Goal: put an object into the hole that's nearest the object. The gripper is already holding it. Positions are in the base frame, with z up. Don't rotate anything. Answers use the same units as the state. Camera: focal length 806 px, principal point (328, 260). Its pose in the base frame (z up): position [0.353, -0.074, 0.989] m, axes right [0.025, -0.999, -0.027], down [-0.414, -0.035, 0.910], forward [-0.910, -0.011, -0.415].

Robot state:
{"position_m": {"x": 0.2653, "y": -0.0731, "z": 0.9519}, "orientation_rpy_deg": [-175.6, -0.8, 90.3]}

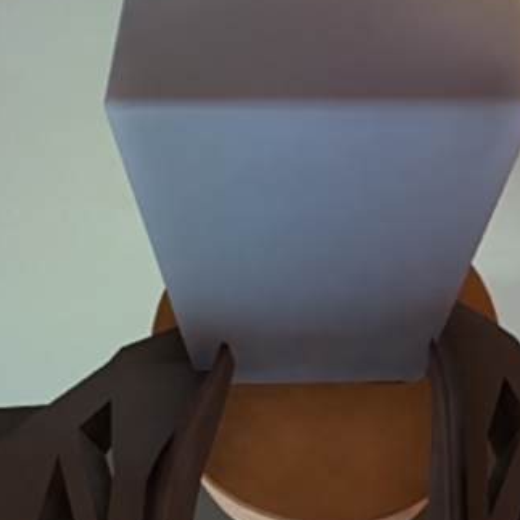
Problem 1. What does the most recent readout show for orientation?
[-175.6, -0.8, 90.3]

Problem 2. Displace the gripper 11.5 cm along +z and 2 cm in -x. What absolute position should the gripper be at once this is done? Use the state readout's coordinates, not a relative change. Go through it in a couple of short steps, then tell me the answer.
Now at {"x": 0.2653, "y": -0.0731, "z": 0.9519}
Move by {"x": -0.0200, "y": 0.0000, "z": 0.1150}
x: 0.2653 - 0.0200 = 0.2453
y: -0.0731 + 0.0000 = -0.0731
z: 0.9519 + 0.1150 = 1.0669
Final answer: {"x": 0.2453, "y": -0.0731, "z": 1.0669}

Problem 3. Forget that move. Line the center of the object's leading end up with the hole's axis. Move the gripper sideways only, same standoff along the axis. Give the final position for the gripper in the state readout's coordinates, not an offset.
{"x": 0.2653, "y": -0.0755, "z": 0.9437}
